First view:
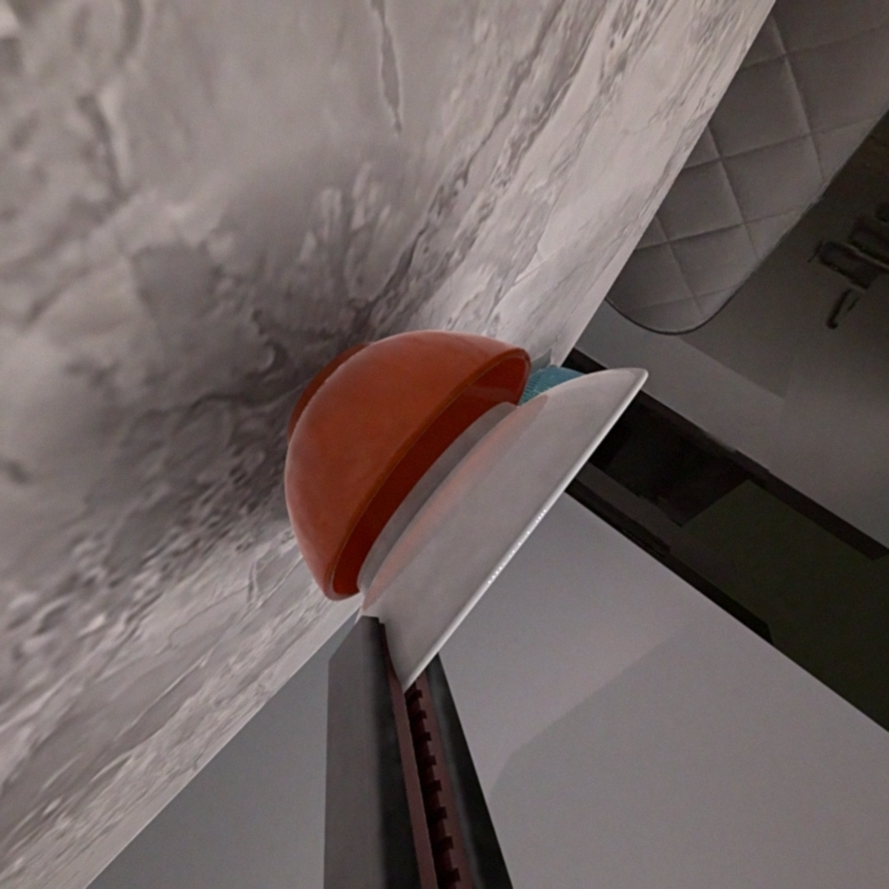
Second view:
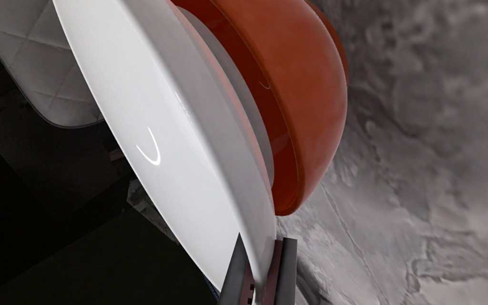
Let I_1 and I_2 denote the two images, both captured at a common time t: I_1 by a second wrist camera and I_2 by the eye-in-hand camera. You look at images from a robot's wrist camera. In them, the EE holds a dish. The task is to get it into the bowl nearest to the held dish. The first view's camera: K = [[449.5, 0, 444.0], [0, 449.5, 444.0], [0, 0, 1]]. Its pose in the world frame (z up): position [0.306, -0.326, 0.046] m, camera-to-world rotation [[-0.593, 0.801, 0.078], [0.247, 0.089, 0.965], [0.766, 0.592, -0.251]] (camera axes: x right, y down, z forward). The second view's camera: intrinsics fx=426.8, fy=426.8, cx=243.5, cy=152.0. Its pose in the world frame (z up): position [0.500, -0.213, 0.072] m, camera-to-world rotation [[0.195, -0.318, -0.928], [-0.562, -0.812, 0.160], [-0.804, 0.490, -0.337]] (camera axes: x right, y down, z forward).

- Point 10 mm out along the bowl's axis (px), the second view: x=194, y=115
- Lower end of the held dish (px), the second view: x=210, y=107
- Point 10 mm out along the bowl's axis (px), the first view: x=460, y=496
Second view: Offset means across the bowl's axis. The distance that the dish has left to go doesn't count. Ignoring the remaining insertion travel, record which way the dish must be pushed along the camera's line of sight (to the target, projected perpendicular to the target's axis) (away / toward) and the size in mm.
Away, 4.9 mm
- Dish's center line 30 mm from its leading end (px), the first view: x=503, y=548
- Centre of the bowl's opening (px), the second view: x=214, y=105
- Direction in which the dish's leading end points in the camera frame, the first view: [-0.76, -0.60, 0.24]
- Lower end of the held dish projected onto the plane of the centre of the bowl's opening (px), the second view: x=217, y=103
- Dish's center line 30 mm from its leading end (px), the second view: x=146, y=141
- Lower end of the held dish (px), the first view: x=440, y=496
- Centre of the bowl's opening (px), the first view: x=440, y=480
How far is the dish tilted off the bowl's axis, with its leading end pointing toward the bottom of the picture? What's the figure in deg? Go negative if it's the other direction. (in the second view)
+1
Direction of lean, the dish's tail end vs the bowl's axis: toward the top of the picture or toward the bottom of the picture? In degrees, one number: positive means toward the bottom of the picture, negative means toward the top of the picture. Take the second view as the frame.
-1
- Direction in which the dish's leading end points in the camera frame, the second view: [0.81, -0.48, 0.34]
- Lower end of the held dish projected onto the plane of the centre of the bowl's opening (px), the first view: x=432, y=490
